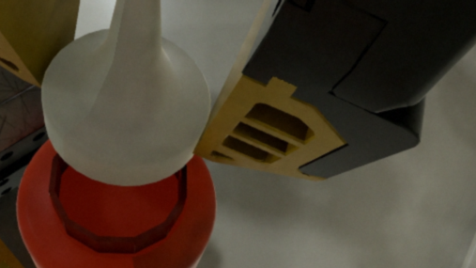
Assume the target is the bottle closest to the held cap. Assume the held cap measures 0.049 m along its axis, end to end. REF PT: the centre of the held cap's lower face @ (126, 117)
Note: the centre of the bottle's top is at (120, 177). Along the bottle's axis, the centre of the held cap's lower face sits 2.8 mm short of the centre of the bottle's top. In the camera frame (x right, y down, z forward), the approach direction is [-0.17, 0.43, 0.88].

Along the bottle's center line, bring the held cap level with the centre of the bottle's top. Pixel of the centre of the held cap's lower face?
(126, 123)

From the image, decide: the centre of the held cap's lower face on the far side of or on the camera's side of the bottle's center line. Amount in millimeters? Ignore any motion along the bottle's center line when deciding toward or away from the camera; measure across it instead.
Far side, 15.8 mm

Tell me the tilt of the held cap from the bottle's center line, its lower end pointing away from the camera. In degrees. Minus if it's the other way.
-2

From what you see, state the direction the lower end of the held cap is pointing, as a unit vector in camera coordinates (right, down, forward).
[-0.21, 0.47, 0.86]

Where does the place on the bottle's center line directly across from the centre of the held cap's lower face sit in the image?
(120, 172)

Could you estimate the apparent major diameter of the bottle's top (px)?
139 px

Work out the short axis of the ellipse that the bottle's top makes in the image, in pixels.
124 px

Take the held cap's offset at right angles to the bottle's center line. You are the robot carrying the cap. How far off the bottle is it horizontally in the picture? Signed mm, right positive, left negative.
+1.2 mm

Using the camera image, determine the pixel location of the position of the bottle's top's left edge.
(48, 175)

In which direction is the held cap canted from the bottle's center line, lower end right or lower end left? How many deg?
Left, 2°

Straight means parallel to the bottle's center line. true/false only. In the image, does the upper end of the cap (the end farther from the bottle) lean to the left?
false

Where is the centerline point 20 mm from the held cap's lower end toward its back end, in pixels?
(131, 69)

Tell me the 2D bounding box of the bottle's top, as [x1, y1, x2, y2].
[49, 119, 187, 243]

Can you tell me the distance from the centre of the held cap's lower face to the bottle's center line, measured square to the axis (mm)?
15.8 mm
